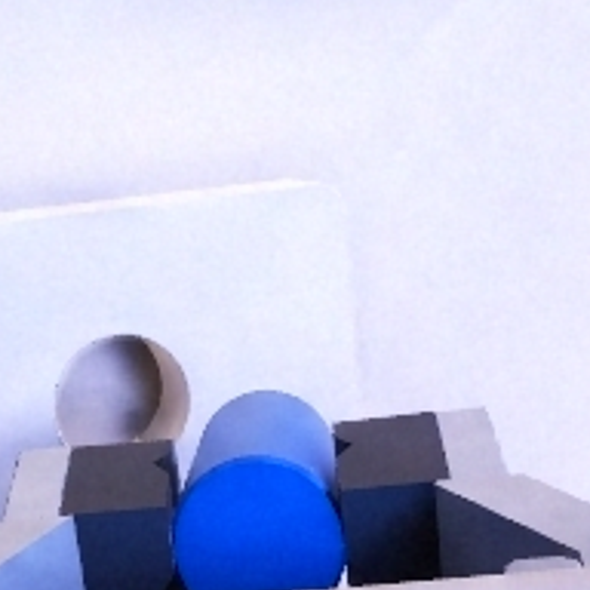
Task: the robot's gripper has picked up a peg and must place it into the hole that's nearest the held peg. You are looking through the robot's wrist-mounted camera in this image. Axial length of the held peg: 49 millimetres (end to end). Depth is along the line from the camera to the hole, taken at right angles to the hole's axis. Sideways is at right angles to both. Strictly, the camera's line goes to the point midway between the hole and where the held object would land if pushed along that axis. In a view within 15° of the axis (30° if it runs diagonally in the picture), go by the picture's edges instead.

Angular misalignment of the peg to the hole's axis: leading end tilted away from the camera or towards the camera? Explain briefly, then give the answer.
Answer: Leading end at (266, 458)
30 mm back along its center line: (262, 505)
If it were straight, that would be at (360, 512)
The difference has a component of 81.2 px towards the camera
At about 9.54 px/mm, that's 81.2 / 9.54 = 8.5 mm
Its rear end leans asin(8.5 / 30) = 16° that way, so its leading end points away from the camera
Final answer: Away
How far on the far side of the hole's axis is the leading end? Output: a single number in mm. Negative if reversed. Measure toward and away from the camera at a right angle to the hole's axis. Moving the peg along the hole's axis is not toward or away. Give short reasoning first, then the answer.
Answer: Leading end at (266, 458), hole at (122, 404)
Gap along the axis ≈ 24.6 mm
Pushed straight in, it lands at (207, 423)
Its miss has a component of 82.4 px away from the camera
Scale that way ≈ 7.66 px/mm
Offset = 82.4 / 7.66 = 10.8 mm
Final answer: 10.8
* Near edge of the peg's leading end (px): (209, 419)
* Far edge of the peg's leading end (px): (324, 496)
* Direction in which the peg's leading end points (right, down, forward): [0.07, -0.10, 0.99]
